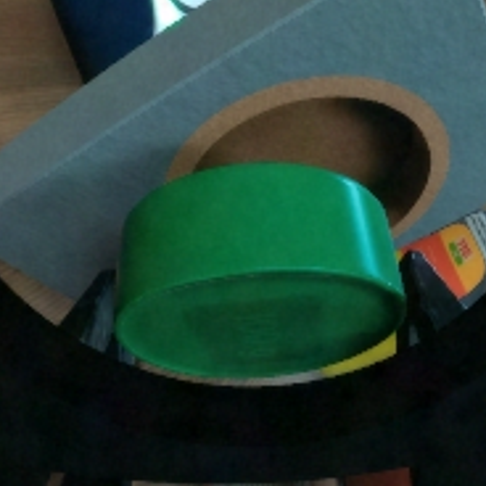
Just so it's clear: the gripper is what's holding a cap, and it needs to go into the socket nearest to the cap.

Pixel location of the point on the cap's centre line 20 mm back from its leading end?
x=260, y=323
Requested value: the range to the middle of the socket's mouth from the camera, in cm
13.4 cm
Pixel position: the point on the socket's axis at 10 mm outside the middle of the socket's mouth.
x=320, y=225
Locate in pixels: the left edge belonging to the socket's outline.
x=190, y=220
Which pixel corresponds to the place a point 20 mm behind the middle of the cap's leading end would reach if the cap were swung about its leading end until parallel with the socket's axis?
x=265, y=320
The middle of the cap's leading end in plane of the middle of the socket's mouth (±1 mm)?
No
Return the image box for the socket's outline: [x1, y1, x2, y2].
[186, 96, 430, 265]
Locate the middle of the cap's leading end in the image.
x=254, y=250
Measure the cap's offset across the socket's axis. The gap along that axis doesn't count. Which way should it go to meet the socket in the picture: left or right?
Right
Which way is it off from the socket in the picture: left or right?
Left
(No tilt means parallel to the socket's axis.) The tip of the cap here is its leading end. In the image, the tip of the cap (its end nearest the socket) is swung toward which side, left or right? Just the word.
right
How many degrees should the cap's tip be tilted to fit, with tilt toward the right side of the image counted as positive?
-4°
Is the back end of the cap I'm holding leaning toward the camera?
No.
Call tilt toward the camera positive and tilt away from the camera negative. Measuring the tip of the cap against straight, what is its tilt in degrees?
+3°
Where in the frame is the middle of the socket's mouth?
x=312, y=196
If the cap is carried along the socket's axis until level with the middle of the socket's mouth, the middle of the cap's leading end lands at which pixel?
x=248, y=205
